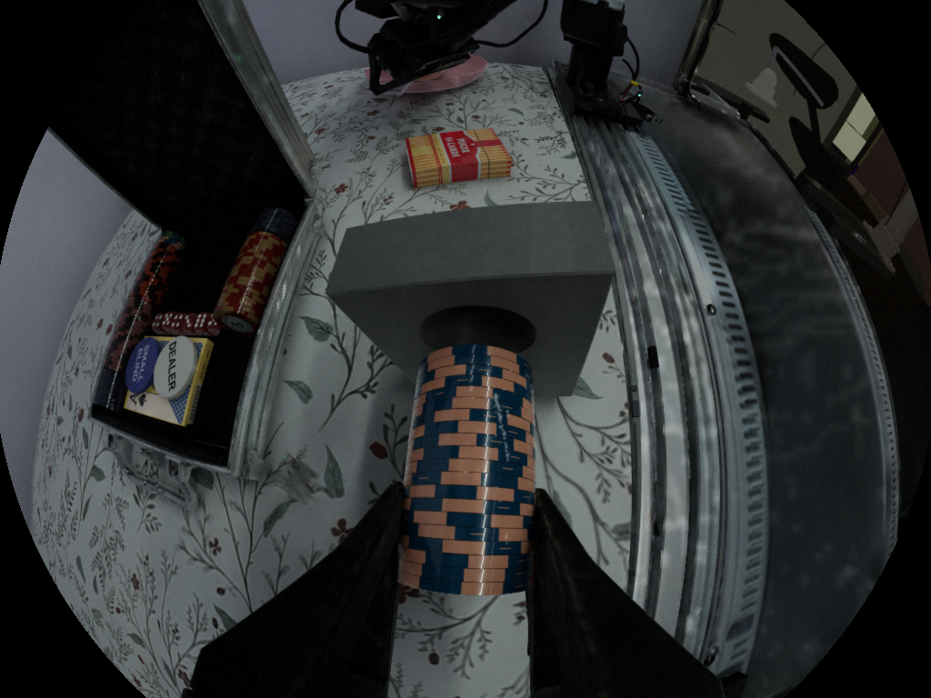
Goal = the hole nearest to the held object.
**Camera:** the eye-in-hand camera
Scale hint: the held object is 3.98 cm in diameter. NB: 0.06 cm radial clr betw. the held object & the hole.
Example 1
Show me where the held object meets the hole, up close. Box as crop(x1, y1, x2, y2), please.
crop(220, 218, 700, 698)
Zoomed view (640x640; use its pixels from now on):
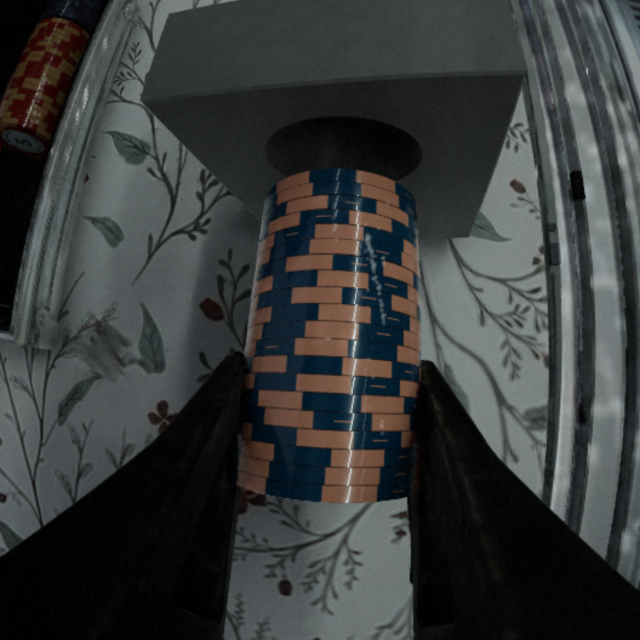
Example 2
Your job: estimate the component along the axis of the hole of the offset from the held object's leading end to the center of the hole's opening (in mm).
12.5 mm
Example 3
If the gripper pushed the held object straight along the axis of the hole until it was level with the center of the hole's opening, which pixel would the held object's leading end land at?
(342, 167)
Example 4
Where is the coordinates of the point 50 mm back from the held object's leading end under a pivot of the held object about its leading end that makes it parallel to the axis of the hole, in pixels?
(331, 407)
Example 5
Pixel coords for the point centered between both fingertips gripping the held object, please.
(331, 381)
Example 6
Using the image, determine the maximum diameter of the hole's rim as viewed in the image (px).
157 px
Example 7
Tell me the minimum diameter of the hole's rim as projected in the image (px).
72 px
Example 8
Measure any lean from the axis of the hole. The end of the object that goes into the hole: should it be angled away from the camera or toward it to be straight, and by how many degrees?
Toward the camera, 8.6°
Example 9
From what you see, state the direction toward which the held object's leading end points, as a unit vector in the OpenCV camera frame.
[0.06, -0.84, 0.54]
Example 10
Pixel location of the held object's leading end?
(340, 210)
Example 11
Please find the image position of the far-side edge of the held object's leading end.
(339, 241)
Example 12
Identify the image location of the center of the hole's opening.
(343, 158)
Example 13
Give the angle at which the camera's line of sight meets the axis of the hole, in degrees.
63.5 deg
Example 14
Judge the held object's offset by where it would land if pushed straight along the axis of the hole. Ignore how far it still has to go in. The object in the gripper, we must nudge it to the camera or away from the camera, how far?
To the camera, 5.5 mm.
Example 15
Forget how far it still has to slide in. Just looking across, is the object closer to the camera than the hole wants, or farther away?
farther away
